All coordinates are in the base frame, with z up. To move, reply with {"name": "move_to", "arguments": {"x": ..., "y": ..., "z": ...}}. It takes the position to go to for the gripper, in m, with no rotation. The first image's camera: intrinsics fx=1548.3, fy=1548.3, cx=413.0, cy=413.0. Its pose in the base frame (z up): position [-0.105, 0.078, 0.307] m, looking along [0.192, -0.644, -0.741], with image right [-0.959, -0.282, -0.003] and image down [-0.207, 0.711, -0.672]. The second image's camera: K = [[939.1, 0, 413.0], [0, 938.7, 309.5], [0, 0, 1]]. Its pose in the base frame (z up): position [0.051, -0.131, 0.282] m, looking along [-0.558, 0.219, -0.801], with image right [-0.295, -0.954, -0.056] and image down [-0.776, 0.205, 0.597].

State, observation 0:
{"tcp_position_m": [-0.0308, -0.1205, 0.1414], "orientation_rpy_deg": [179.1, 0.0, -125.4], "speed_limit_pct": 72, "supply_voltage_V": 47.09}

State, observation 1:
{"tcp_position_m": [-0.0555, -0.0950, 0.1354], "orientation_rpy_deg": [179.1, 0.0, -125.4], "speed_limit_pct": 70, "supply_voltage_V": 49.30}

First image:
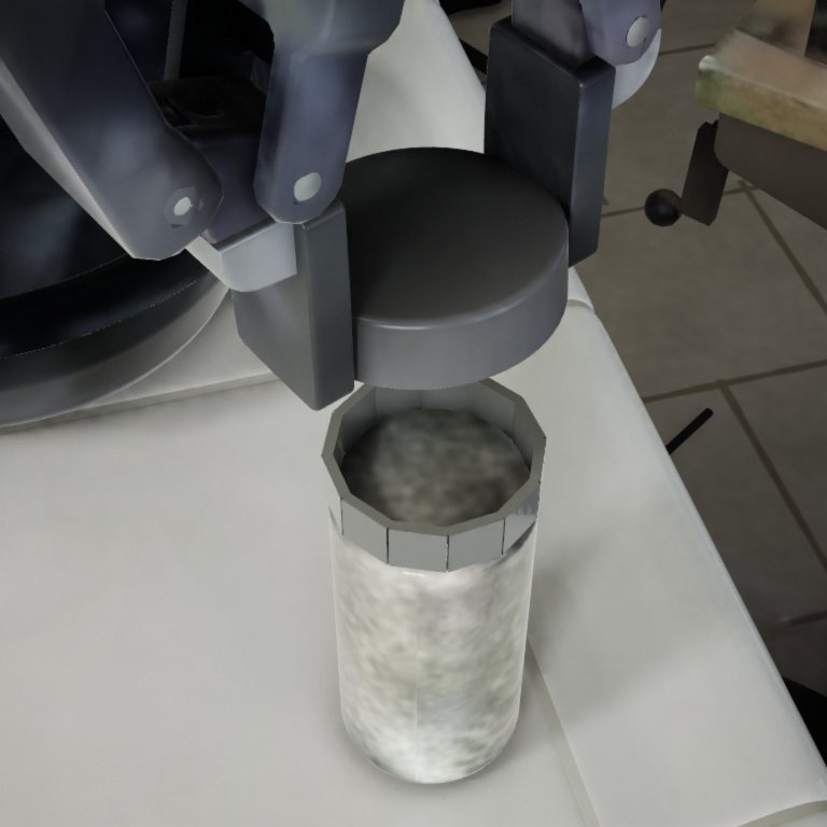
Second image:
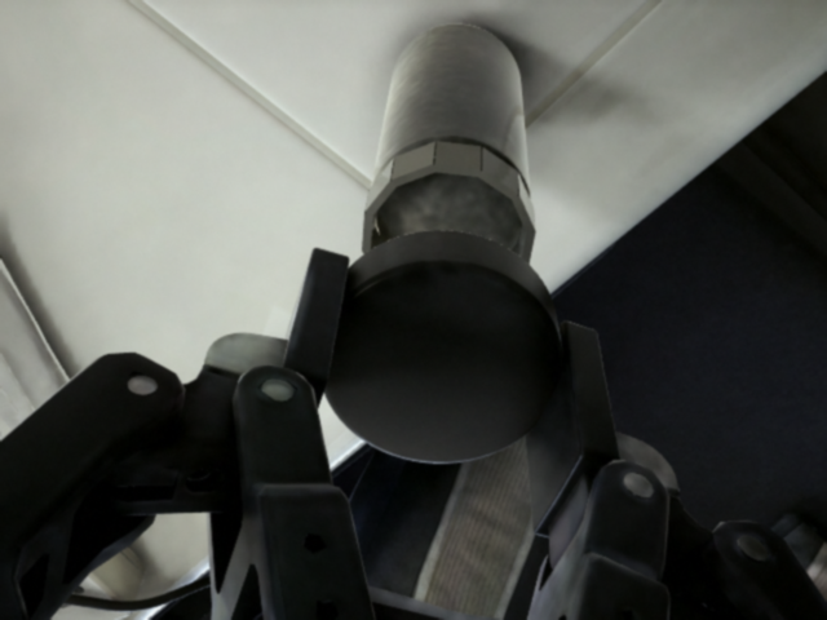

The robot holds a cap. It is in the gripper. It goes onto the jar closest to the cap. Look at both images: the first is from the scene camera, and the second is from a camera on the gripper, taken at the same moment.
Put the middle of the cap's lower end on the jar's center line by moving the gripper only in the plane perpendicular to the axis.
{"name": "move_to", "arguments": {"x": -0.0575, "y": -0.0949, "z": 0.1354}}
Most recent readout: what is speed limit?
70%
